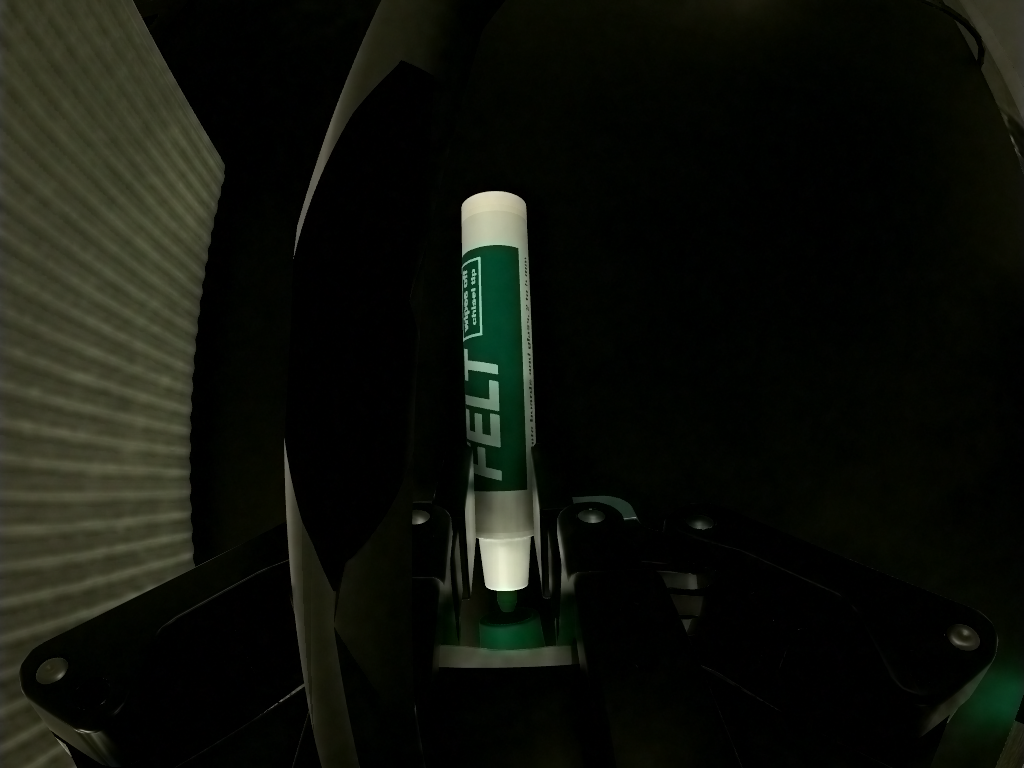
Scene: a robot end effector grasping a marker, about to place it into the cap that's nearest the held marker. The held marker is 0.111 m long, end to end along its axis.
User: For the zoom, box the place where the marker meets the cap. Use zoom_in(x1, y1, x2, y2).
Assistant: zoom_in(430, 440, 630, 640)
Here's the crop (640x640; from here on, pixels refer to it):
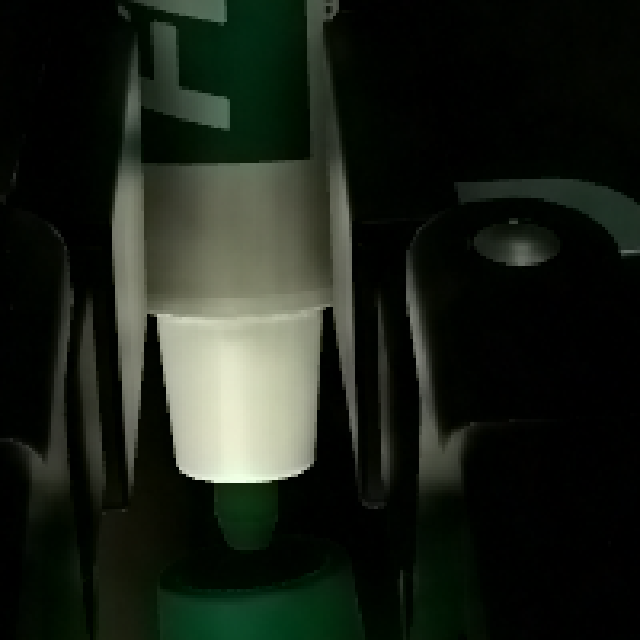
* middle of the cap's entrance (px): (253, 563)
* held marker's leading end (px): (248, 547)
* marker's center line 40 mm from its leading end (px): (229, 63)
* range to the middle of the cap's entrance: 13.3 cm
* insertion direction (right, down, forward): [0.12, 0.98, -0.16]
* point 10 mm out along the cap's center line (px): (239, 450)
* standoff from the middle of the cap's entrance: 2 mm
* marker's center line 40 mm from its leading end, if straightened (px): (189, 66)
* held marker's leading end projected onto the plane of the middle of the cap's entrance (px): (252, 570)
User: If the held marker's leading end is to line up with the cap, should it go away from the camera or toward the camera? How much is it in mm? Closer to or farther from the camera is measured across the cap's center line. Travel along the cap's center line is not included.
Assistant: away, 2 mm
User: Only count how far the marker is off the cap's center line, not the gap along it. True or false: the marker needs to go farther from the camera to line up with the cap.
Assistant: True
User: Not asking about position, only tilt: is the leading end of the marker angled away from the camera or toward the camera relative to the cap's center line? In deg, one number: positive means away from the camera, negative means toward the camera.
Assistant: 1
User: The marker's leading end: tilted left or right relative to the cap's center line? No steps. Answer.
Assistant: left
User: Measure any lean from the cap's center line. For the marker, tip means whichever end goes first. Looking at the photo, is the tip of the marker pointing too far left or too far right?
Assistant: It's pointing too far left.
